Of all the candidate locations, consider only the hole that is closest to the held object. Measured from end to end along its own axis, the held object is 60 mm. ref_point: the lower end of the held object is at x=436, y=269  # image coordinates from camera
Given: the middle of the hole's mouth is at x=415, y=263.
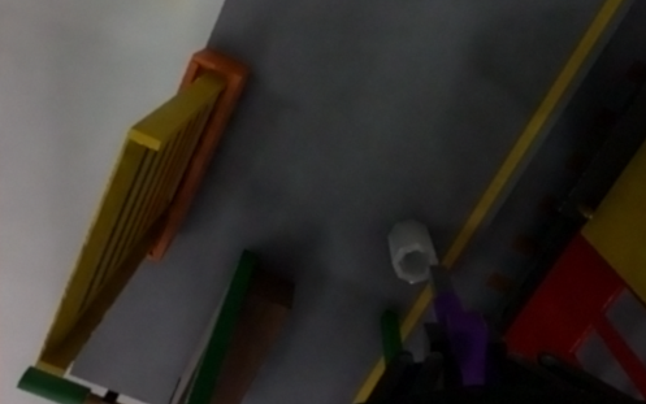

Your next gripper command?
Move the held object 8.8 mm left and 5.0 mm away from the camera. Then push it straight in.
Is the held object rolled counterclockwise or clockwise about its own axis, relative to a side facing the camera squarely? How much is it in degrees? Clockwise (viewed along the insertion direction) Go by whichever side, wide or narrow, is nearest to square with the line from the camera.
clockwise, 17 deg
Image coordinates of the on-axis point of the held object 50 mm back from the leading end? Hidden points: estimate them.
x=461, y=351
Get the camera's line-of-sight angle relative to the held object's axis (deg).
36 deg
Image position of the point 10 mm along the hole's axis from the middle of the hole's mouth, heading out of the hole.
x=418, y=275
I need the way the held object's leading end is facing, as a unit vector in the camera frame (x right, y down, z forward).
[0.01, -0.26, 0.96]
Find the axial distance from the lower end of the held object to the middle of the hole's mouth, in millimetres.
15.5 mm
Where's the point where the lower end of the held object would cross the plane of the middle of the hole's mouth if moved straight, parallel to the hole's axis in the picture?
x=430, y=250
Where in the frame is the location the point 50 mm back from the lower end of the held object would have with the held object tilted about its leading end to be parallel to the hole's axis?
x=462, y=351
